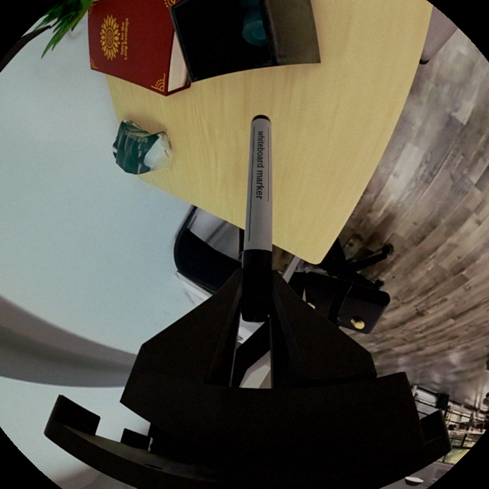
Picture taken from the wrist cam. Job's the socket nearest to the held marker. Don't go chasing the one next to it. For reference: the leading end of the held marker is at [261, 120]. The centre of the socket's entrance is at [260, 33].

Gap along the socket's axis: 12.17 cm
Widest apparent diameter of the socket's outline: 17 px
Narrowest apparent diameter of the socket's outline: 12 px

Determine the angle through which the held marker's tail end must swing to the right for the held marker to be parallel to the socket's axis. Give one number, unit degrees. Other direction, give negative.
0.2
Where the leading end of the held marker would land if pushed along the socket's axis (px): [260, 36]

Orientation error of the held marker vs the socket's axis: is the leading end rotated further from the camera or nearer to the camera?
Further

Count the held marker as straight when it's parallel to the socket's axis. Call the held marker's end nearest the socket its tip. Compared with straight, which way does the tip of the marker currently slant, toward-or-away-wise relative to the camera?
Away from the camera
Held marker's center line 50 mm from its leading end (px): [260, 171]
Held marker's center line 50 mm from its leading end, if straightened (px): [260, 179]
